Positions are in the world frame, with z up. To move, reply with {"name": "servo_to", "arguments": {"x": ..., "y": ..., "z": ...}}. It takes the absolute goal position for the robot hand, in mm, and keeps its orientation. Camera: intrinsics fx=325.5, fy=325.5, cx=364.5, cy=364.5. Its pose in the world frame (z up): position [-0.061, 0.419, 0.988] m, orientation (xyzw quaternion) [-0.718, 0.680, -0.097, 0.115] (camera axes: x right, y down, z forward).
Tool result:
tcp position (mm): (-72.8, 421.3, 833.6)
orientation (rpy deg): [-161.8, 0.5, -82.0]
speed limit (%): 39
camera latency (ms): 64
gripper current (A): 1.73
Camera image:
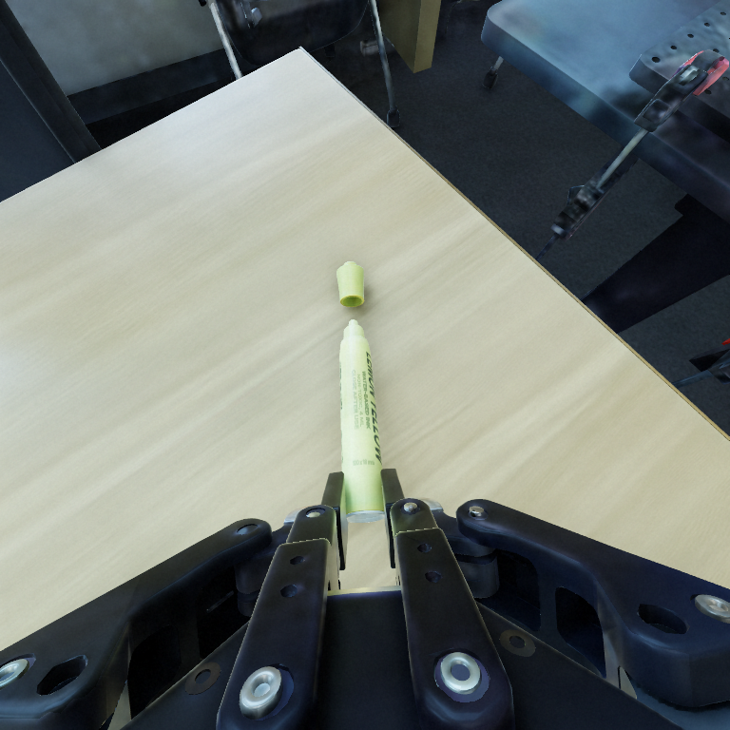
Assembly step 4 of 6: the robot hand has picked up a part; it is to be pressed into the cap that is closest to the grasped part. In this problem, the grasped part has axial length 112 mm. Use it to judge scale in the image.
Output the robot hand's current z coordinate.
833.6 mm

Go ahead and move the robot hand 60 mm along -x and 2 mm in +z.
{"name": "servo_to", "arguments": {"x": -132.8, "y": 421.3, "z": 835.6}}
